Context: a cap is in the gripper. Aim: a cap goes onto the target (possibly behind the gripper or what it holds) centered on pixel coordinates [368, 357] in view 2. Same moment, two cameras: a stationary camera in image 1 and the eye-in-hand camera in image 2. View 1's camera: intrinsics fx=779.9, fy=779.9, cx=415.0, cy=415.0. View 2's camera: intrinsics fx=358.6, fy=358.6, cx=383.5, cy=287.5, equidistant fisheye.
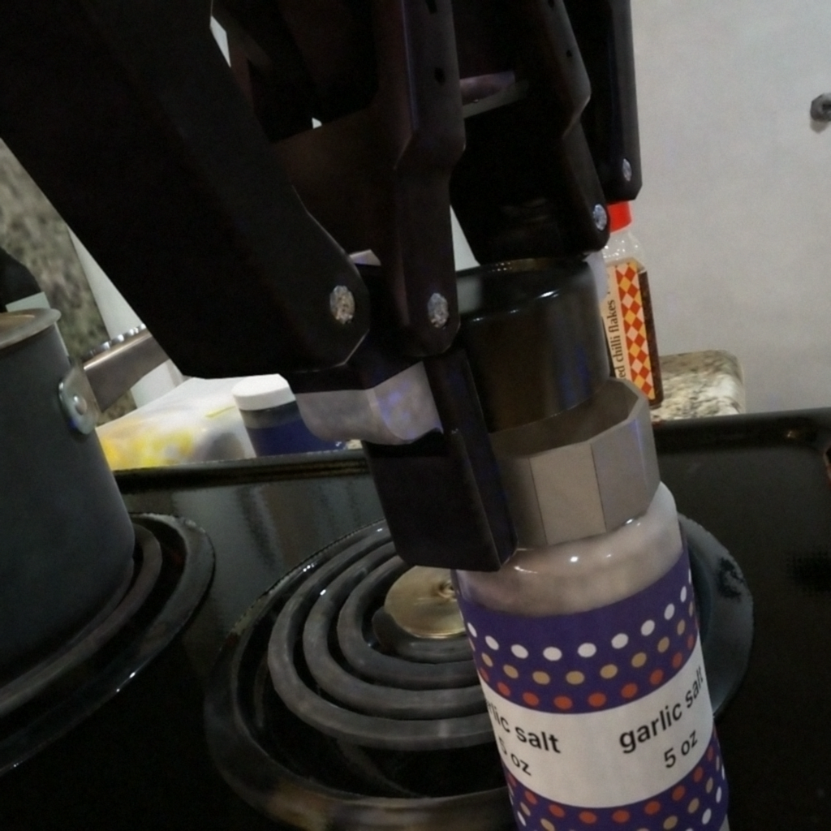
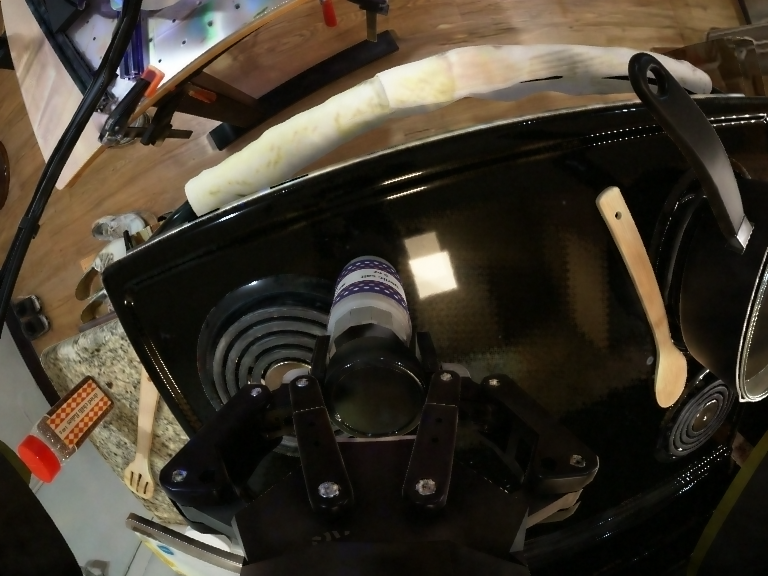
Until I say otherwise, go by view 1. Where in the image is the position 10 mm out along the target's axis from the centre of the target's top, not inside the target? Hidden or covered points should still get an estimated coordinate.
(526, 362)

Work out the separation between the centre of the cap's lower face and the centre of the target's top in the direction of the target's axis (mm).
4.5 mm

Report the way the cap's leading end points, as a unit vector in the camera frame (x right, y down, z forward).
[0.23, 0.91, 0.34]

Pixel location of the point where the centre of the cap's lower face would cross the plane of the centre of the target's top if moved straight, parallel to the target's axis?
(493, 417)

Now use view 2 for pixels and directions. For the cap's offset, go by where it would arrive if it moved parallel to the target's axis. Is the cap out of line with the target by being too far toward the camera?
No

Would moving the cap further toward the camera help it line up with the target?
Yes

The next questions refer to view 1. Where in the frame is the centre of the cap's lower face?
(488, 395)

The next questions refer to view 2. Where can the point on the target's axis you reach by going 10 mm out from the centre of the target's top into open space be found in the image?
(368, 369)

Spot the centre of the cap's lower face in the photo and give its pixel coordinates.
(374, 377)

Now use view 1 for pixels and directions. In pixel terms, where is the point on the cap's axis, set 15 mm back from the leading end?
(472, 318)

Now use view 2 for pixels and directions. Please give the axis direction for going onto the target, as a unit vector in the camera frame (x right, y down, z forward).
[-0.04, -0.33, 0.94]

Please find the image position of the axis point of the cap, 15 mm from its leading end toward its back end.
(374, 395)

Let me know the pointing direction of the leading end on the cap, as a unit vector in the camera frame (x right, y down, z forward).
[-0.04, -0.31, 0.95]

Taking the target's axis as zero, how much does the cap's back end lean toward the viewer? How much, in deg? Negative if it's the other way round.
+1

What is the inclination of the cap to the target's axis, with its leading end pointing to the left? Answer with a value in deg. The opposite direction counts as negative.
0

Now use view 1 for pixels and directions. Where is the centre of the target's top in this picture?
(537, 412)

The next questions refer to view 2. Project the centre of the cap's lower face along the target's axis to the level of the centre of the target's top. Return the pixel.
(374, 372)

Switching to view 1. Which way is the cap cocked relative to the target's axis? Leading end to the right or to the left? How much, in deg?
left, 1°

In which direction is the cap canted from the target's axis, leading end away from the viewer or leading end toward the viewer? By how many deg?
away, 1°
